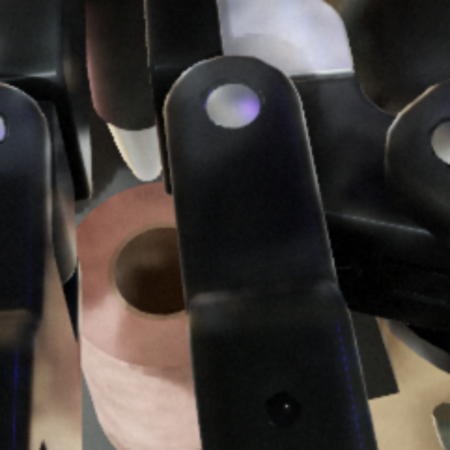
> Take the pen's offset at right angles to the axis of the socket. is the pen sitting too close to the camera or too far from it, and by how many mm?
too close to the camera, 1.6 mm
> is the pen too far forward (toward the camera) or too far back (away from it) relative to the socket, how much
too far forward, 1.6 mm
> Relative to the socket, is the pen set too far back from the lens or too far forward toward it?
Too far forward toward the lens, 1.6 mm.
